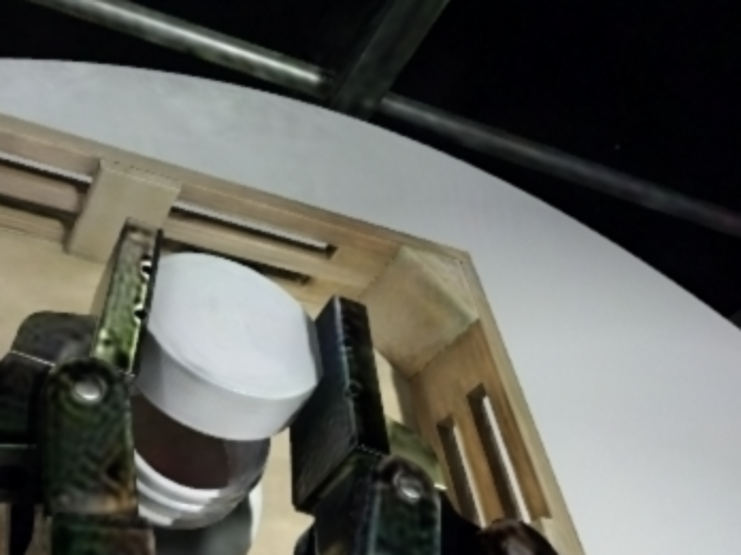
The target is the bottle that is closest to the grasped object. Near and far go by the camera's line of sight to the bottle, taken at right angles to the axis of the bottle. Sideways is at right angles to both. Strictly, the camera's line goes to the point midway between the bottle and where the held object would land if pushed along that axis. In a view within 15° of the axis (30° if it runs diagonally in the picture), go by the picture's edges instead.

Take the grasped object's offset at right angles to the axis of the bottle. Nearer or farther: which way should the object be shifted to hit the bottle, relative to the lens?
Nearer
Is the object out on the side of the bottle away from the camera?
Yes
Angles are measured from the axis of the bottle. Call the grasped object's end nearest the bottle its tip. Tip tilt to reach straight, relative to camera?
10° away from the camera.
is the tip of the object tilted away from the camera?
no
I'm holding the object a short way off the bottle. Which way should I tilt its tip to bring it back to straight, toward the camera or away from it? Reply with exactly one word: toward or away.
away
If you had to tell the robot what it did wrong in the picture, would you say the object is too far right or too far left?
I'd say it's too far left.
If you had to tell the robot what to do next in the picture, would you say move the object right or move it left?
I'd say move it right.
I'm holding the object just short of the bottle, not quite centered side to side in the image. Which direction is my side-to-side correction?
Rightward.
